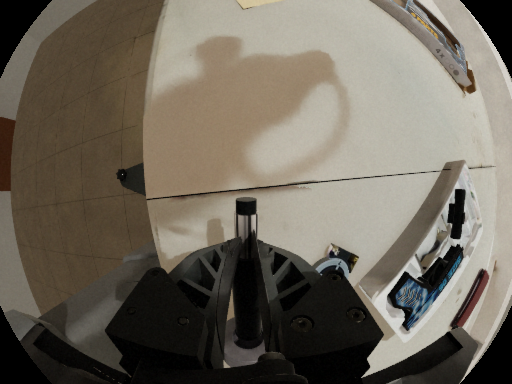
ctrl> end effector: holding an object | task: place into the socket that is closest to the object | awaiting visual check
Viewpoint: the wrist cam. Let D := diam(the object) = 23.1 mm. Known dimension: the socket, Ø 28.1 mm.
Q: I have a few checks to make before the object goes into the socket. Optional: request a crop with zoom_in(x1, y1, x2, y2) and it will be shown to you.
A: zoom_in(190, 230, 320, 360)
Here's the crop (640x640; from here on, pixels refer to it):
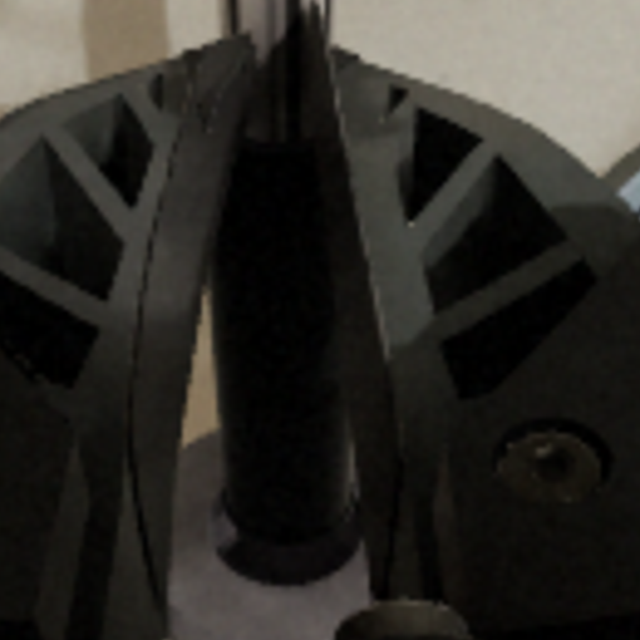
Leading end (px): [288, 497]
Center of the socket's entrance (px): [285, 523]
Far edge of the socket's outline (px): [282, 464]
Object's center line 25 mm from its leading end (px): [285, 407]
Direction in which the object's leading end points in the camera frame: [0.00, 0.98, 0.18]
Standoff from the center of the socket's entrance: 8.0 mm
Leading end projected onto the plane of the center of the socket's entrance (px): [289, 519]
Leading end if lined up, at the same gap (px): [284, 501]

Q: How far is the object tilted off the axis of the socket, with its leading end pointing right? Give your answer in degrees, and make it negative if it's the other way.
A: -1

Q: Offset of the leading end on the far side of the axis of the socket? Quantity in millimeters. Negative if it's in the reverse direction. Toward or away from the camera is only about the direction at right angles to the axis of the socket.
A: 0.8

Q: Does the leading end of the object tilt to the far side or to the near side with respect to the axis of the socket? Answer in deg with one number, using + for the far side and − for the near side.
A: -5

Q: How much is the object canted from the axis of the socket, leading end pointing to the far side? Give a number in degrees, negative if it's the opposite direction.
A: -5
